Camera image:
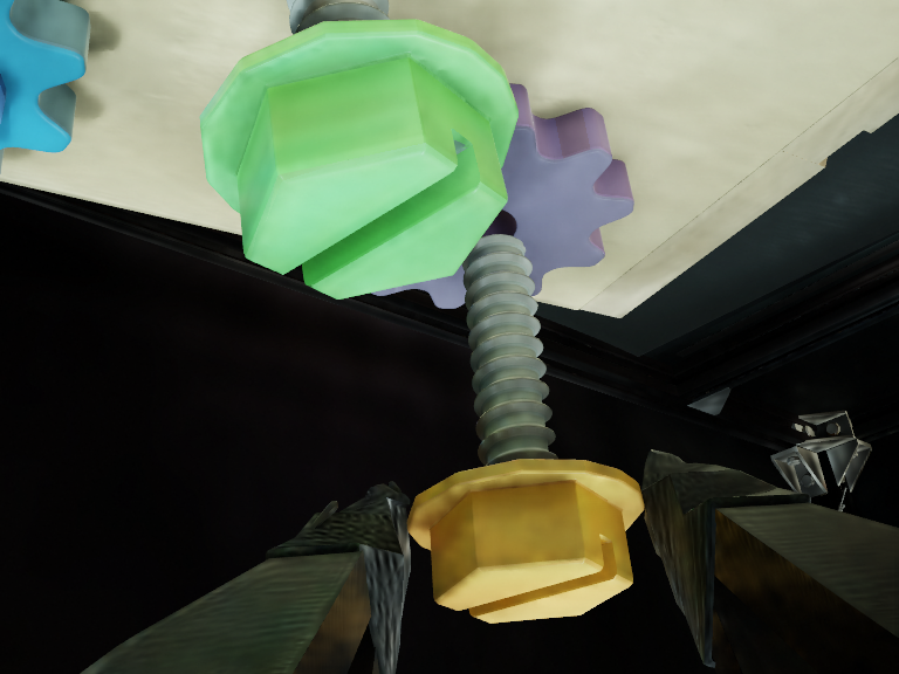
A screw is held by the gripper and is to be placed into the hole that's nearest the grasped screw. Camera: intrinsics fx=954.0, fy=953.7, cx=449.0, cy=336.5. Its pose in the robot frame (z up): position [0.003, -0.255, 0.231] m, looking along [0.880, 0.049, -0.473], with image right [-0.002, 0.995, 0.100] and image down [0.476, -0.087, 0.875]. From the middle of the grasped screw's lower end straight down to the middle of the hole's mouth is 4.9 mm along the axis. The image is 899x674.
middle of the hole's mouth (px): (478, 230)
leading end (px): (493, 251)
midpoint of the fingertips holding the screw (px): (519, 484)
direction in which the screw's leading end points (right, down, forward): [-0.06, -0.84, 0.54]
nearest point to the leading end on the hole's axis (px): (481, 254)
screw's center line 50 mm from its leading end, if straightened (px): (535, 537)
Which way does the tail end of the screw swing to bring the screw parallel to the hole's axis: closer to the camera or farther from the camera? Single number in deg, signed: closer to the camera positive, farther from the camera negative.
-4.9
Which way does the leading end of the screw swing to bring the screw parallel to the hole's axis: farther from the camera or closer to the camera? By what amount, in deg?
closer, 4.9 deg
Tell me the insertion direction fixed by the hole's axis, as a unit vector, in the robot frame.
[0.00, 0.00, -1.00]
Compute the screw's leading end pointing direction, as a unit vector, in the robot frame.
[0.08, 0.04, -1.00]
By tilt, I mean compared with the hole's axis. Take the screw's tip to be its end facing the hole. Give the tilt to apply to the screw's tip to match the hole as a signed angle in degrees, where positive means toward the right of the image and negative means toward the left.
-1.7°
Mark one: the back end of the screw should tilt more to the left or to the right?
right
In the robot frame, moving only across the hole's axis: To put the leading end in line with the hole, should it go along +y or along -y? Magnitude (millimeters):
-y, 2 mm
